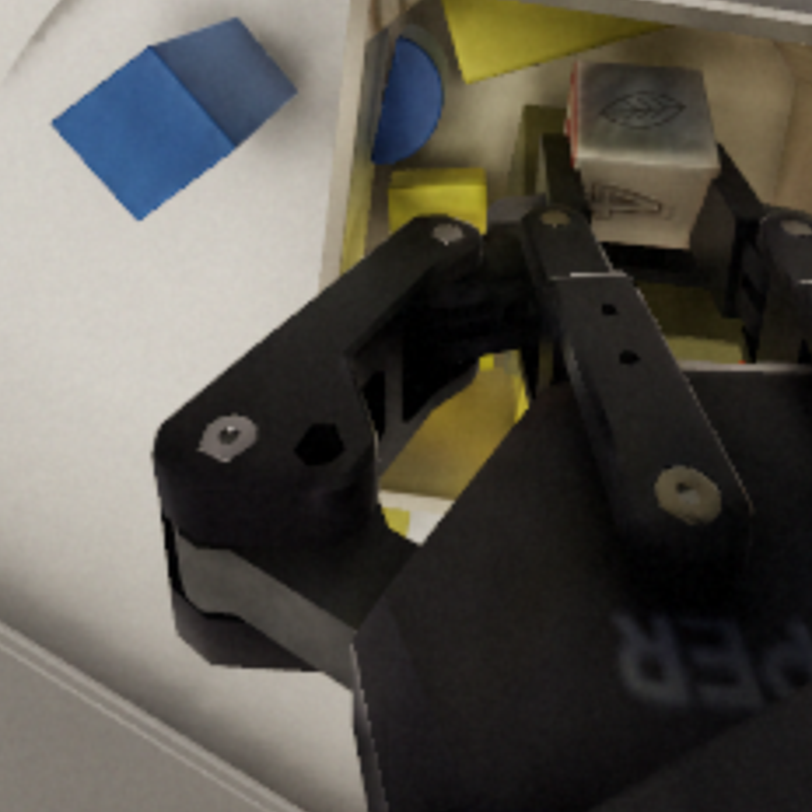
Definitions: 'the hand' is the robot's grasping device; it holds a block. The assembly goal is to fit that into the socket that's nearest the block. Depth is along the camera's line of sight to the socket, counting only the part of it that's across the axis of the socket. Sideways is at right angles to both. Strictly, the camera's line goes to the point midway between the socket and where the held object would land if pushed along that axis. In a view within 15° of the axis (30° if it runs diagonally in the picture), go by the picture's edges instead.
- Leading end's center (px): [621, 193]
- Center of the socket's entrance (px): [617, 206]
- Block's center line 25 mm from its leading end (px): [638, 123]
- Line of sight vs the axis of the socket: 39°
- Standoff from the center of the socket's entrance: 4.7 mm
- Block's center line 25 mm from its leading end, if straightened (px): [649, 125]
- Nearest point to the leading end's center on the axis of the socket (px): [622, 195]
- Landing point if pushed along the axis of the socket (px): [616, 204]

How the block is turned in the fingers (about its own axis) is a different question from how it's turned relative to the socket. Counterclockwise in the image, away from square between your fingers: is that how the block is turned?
No

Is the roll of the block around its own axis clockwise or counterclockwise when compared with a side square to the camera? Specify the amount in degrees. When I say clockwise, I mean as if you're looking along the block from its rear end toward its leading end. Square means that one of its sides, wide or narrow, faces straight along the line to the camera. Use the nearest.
Counterclockwise, 13°

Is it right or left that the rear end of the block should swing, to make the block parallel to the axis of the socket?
Right

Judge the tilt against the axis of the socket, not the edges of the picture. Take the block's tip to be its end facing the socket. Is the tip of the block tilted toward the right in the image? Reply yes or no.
yes
